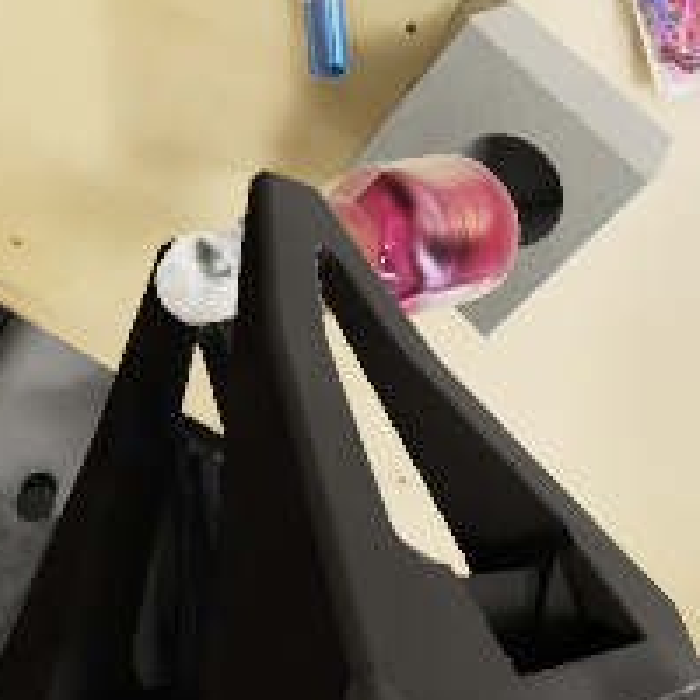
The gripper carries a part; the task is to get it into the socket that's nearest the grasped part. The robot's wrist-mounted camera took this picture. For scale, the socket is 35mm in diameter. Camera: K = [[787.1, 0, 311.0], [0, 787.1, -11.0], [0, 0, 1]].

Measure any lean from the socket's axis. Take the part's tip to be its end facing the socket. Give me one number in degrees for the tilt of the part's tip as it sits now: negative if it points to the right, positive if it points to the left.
-9°
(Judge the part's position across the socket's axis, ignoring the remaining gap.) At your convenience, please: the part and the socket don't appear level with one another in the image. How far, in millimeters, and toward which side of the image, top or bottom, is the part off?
Toward the top, 9 mm
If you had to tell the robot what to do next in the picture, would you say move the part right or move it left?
I'd say move it left.
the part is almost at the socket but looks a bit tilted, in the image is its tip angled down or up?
its tip is angled down.
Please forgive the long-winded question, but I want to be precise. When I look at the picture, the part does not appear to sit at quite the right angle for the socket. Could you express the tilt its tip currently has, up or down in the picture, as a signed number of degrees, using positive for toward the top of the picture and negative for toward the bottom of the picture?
-11°
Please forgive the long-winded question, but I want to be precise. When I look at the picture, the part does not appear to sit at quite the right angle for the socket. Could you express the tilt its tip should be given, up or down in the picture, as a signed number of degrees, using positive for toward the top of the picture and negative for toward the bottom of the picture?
+11°
